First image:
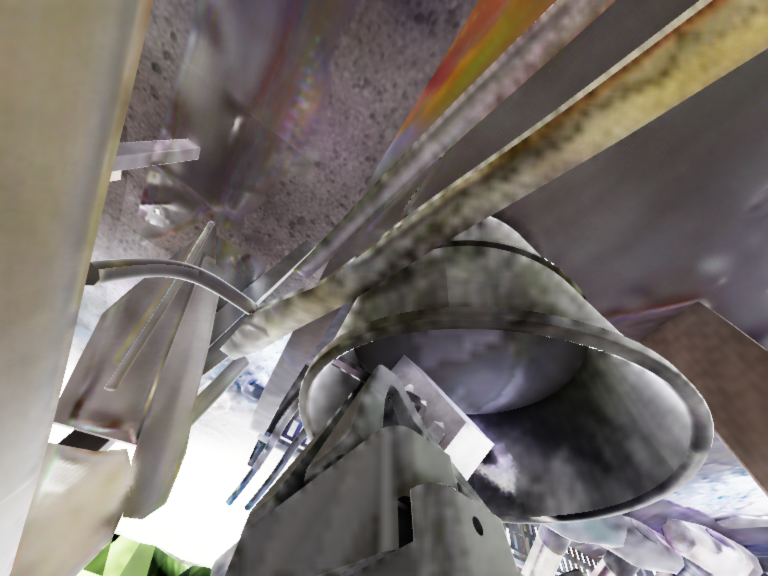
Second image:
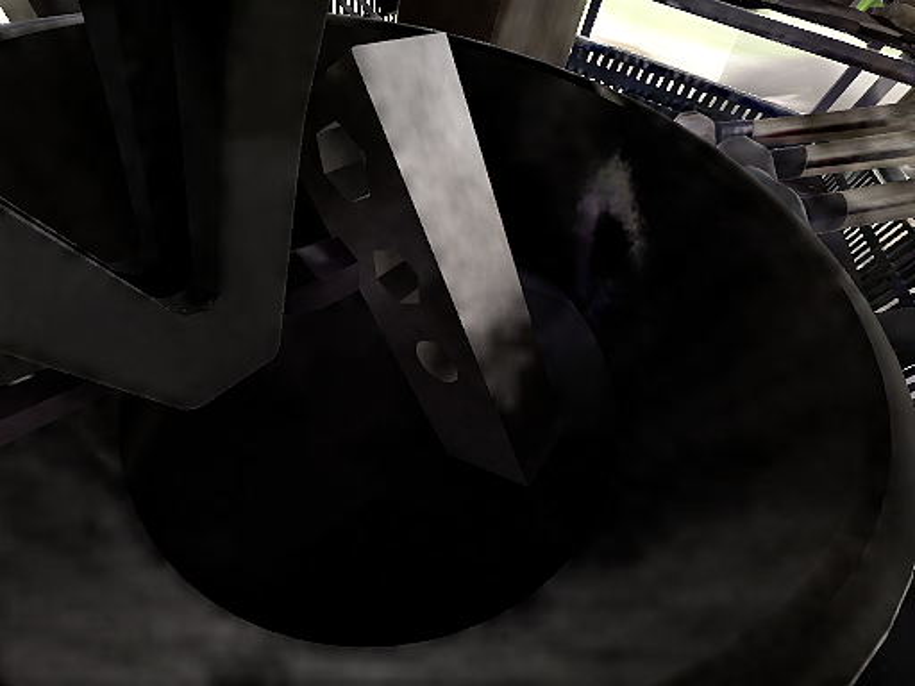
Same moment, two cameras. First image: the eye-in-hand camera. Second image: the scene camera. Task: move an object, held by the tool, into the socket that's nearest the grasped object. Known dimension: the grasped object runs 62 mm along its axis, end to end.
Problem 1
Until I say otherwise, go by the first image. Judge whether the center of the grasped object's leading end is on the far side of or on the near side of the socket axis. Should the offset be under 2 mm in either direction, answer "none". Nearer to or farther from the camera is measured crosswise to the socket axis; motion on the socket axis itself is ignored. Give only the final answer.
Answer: near side

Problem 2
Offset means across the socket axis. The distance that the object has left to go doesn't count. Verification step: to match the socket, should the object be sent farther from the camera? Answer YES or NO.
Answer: YES

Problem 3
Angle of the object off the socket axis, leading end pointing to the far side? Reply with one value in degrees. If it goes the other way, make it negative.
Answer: +5.3

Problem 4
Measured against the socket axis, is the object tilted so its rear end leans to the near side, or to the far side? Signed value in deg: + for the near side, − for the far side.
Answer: +5.3
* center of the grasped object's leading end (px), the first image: (414, 406)
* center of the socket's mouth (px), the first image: (418, 410)
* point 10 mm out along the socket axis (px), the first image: (407, 401)
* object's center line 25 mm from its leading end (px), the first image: (382, 387)
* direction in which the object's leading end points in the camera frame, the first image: [0.74, 0.57, 0.35]
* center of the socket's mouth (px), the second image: (396, 277)
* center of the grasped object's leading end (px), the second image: (339, 264)
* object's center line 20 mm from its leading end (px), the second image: (239, 309)
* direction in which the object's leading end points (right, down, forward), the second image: [0.56, -0.49, 0.67]
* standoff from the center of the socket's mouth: 9 mm
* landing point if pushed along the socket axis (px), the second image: (375, 243)
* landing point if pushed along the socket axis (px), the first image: (425, 414)

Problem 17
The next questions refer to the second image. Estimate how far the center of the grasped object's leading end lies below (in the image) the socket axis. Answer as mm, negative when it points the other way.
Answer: -8

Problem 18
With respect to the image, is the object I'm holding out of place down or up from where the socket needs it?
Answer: up
